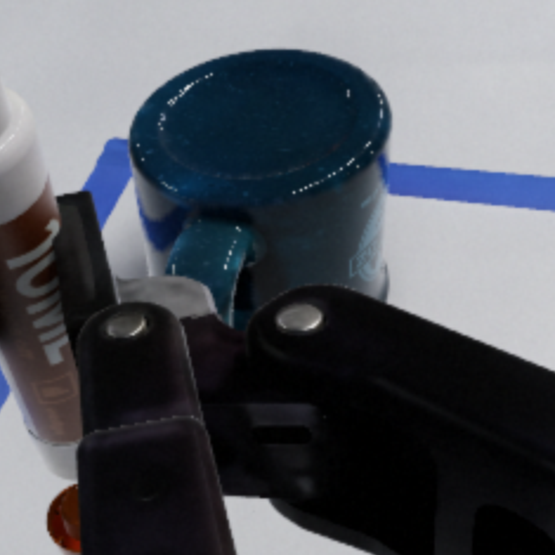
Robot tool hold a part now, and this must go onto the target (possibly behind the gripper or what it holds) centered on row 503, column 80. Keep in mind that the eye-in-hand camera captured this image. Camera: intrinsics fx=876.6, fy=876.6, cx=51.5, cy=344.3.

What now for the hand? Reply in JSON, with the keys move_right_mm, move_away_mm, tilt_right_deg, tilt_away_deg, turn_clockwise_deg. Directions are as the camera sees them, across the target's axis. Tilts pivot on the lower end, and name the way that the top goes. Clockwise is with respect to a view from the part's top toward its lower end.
{"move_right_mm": -4.2, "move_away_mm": -2.1, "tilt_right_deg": 0, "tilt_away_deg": 9, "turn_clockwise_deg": 0}
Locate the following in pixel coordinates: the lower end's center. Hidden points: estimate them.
(79, 443)
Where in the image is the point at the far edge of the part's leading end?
(66, 409)
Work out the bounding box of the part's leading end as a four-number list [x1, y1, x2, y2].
[38, 406, 121, 481]
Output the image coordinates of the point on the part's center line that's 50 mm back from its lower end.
(31, 309)
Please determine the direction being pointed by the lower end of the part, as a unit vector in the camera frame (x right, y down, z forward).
[0.19, 0.54, 0.82]
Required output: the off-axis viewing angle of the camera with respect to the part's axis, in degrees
28°
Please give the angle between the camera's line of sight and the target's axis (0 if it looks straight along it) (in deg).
33°
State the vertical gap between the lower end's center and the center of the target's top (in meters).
0.0187 m
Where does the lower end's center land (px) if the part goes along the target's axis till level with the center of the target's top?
(95, 489)
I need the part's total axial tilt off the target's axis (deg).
9°
